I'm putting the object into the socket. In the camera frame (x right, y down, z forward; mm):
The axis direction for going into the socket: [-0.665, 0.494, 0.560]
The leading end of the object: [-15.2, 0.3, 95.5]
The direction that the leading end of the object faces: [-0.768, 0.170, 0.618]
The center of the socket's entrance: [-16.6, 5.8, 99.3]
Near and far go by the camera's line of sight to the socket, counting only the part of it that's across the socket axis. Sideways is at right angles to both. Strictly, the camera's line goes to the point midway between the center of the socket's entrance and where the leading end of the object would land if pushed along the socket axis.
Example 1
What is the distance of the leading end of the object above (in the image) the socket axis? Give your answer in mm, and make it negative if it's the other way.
3.7
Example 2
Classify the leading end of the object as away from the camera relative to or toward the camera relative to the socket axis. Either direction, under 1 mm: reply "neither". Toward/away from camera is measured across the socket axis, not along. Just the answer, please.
neither
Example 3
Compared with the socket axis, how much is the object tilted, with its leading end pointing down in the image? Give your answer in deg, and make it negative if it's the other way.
-18
